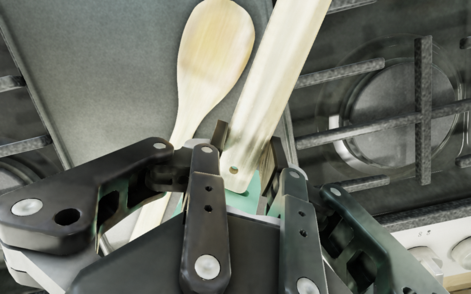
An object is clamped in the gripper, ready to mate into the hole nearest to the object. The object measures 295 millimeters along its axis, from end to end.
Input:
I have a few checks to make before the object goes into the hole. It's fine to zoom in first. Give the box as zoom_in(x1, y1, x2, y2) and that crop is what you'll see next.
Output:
zoom_in(150, 40, 310, 200)
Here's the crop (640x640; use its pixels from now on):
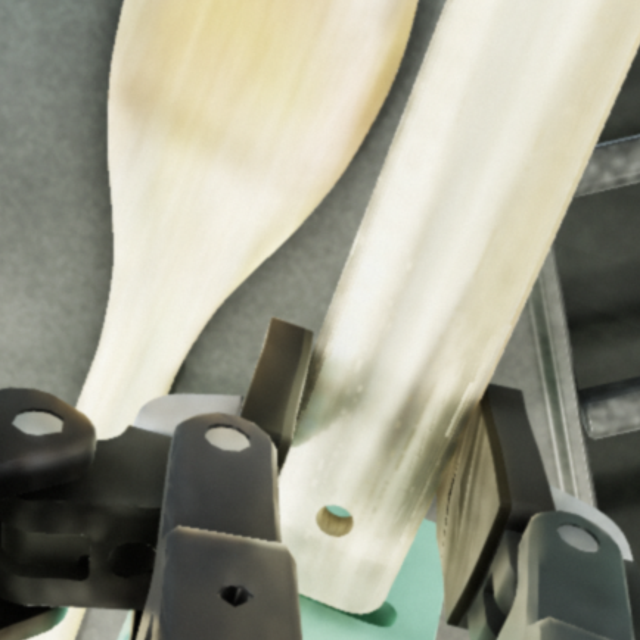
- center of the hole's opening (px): (325, 590)
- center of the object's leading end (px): (307, 585)
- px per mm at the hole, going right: 5.5
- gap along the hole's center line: 2.7 mm
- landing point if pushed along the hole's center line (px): (303, 595)
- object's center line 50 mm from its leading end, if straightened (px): (403, 362)
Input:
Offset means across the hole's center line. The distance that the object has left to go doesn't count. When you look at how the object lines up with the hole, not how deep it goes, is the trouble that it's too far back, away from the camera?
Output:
No
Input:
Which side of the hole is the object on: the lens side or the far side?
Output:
the lens side
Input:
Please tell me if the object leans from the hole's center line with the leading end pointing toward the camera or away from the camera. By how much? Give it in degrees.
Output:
toward, 1 degree
